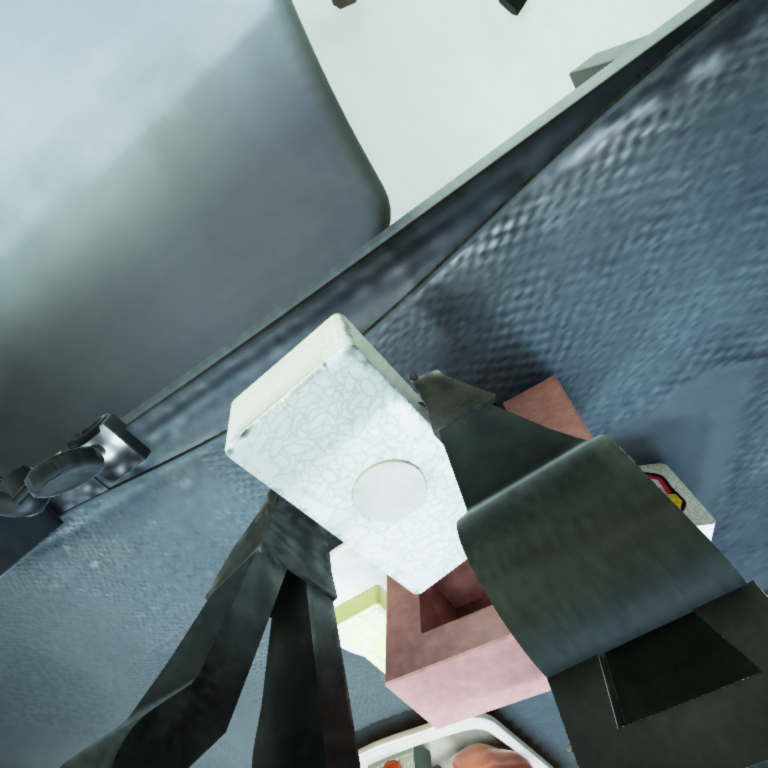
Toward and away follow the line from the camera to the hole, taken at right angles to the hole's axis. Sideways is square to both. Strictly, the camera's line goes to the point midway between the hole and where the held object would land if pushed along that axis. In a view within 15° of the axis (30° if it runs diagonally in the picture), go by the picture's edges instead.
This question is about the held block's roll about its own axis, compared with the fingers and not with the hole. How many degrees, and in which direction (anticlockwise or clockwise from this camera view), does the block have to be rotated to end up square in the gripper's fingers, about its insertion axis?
7°, clockwise
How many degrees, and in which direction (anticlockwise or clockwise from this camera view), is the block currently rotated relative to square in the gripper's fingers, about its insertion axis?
7°, anticlockwise
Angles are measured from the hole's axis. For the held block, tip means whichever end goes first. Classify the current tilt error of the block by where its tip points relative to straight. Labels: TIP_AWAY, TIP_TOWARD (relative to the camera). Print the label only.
TIP_AWAY
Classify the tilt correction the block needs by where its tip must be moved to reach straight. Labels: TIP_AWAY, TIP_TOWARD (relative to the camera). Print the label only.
TIP_TOWARD
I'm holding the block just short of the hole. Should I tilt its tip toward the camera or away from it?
Toward the camera.
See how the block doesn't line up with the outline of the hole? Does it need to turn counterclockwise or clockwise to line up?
clockwise
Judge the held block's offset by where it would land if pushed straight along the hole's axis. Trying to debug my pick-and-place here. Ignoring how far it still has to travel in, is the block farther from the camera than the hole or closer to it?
Farther
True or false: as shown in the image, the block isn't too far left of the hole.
True
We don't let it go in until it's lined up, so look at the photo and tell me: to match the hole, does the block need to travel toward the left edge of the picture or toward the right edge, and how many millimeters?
Toward the left edge, 4 mm
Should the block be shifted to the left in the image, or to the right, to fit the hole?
It should be shifted to the left.
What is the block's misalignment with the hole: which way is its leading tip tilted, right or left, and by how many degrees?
Right, 6 degrees
